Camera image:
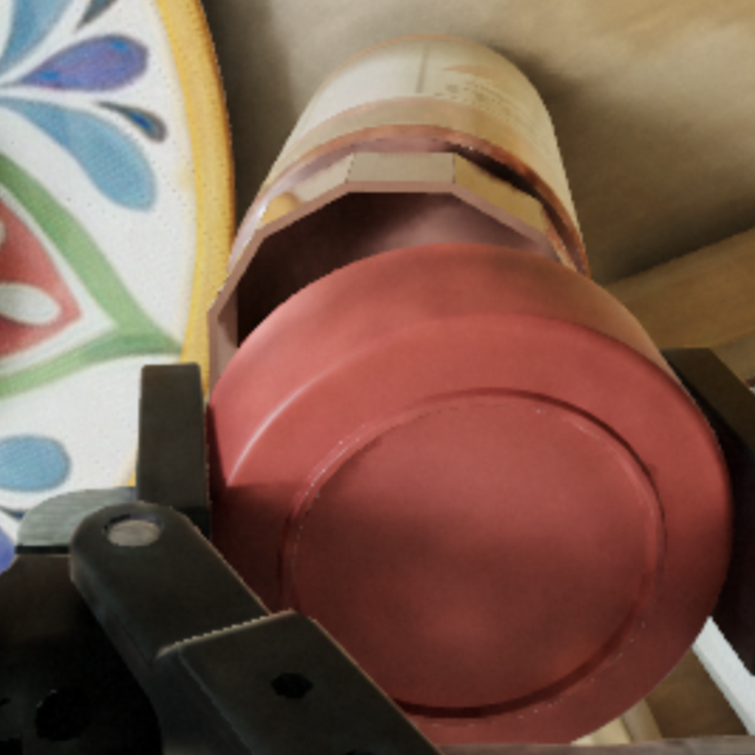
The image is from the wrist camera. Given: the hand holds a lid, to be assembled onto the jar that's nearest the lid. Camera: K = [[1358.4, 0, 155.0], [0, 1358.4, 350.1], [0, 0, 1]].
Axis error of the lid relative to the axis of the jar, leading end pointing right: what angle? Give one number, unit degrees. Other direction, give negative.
-11

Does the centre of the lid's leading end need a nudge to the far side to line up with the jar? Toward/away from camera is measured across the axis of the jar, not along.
no

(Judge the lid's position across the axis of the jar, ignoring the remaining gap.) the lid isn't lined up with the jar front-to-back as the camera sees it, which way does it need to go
forward, toward the camera

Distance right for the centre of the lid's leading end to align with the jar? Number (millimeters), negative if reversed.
-5
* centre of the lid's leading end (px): (435, 472)
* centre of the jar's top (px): (395, 366)
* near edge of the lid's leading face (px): (451, 241)
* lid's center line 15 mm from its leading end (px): (462, 539)
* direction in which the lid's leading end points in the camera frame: [0.00, -0.39, 0.92]
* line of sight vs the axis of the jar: 21°
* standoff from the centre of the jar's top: 18 mm
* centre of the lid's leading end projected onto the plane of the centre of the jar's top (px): (436, 411)
